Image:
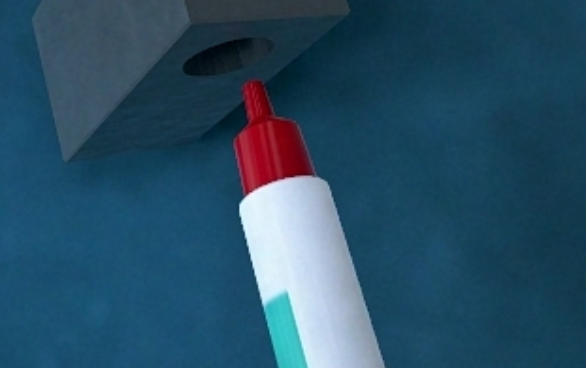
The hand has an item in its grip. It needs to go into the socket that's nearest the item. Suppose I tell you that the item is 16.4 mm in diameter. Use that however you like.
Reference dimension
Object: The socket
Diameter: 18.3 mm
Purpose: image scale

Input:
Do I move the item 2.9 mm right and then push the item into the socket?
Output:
Not yet. That move goes the wrong way. Tilt the item's tail end 12 degrees away from the camera, pivoting on its leading end. Move the item 2.9 mm left. Then guide it straight in.
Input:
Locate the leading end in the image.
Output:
(252, 84)
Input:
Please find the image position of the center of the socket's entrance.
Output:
(228, 57)
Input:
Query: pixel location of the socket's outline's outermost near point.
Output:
(224, 42)
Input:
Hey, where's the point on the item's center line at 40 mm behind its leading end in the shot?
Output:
(309, 287)
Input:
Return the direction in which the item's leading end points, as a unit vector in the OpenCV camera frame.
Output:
[-0.26, -0.85, 0.46]
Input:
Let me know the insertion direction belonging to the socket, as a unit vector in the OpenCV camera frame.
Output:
[-0.29, -0.92, 0.27]
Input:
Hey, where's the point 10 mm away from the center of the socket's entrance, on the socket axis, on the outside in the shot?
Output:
(242, 106)
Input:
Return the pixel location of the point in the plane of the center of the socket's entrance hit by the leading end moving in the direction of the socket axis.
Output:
(243, 53)
